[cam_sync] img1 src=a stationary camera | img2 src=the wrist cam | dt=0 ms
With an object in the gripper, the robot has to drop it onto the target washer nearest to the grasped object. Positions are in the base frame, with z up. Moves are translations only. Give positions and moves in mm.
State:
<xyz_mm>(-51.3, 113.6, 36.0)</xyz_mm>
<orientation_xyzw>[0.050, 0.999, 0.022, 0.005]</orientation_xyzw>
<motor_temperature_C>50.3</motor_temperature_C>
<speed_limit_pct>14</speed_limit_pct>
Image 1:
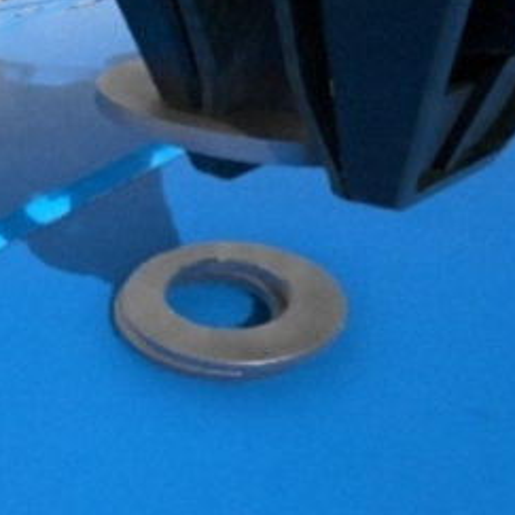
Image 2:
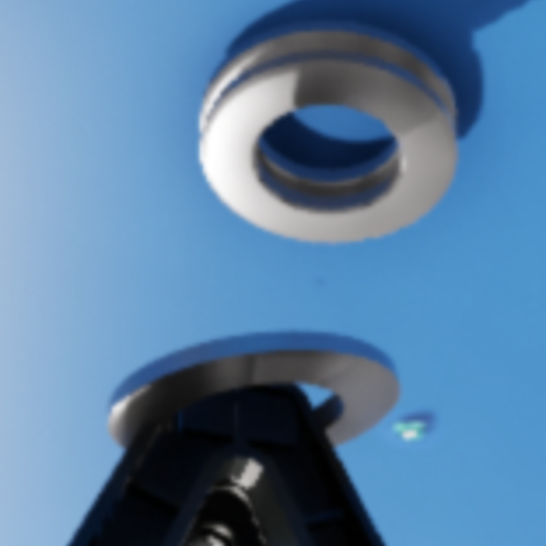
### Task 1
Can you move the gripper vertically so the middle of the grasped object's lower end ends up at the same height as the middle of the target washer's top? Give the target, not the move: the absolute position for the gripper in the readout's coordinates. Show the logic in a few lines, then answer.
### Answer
Now at (-51.3, 113.6, 36.0)
Move by (0.0, 0.0, -30.7)
x: -51.3 + 0.0 = -51.3
y: 113.6 + 0.0 = 113.6
z: 36.0 - 30.7 = 5.3
So: (-51.3, 113.6, 5.3)
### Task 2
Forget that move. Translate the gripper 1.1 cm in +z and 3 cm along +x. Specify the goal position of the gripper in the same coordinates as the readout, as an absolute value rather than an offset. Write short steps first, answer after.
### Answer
Now at (-51.3, 113.6, 36.0)
Move by (30.0, 0.0, 11.0)
x: -51.3 + 30.0 = -21.3
y: 113.6 + 0.0 = 113.6
z: 36.0 + 11.0 = 47.0
So: (-21.3, 113.6, 47.0)
